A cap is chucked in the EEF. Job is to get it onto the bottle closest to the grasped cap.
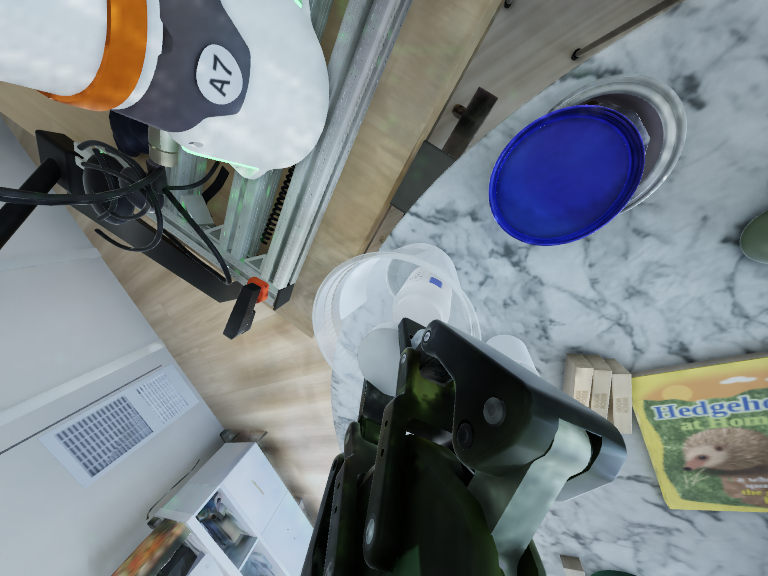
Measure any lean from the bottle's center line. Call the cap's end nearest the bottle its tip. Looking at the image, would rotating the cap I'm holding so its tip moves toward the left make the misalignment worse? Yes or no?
No

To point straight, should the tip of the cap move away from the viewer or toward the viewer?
toward

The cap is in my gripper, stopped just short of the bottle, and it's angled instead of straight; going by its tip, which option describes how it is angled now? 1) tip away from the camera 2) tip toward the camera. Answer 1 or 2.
1

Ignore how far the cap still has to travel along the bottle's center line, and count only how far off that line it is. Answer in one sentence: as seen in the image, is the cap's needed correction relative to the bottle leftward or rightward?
Its needed correction is rightward.

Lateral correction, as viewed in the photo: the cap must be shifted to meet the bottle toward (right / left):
Right

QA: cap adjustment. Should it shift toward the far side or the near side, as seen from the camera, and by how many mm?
Near side, 9.5 mm

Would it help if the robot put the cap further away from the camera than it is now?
No

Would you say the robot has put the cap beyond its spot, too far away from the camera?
Yes
